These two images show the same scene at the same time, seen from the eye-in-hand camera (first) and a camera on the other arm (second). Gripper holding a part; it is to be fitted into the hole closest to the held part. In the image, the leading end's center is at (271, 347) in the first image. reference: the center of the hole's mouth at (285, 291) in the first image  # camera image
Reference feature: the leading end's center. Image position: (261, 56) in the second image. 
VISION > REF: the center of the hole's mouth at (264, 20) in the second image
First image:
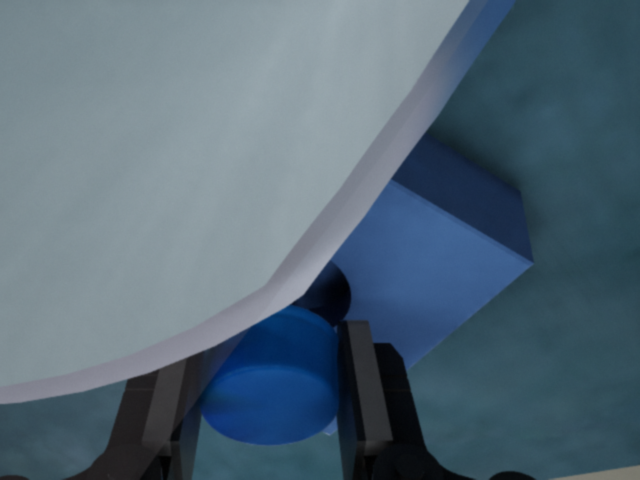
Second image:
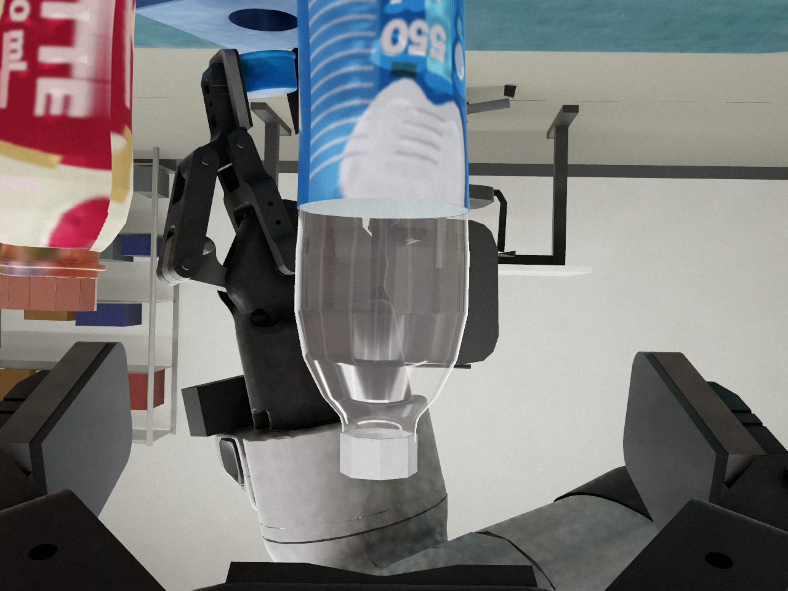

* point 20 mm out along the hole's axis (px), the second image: (263, 62)
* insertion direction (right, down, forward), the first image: [0.14, -0.63, 0.76]
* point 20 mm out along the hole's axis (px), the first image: (269, 351)
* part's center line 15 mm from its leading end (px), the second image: (265, 88)
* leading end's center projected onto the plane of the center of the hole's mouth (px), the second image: (261, 21)

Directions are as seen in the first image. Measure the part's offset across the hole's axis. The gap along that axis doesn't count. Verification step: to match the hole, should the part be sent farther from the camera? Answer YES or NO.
NO

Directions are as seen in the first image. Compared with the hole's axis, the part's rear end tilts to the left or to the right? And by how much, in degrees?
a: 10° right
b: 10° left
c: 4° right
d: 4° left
a

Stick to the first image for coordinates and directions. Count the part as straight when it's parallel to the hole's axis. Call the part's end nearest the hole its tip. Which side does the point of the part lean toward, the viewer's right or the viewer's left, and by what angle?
The viewer's left, 10°
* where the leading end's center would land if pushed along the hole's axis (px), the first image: (284, 299)

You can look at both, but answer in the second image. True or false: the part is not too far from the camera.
False
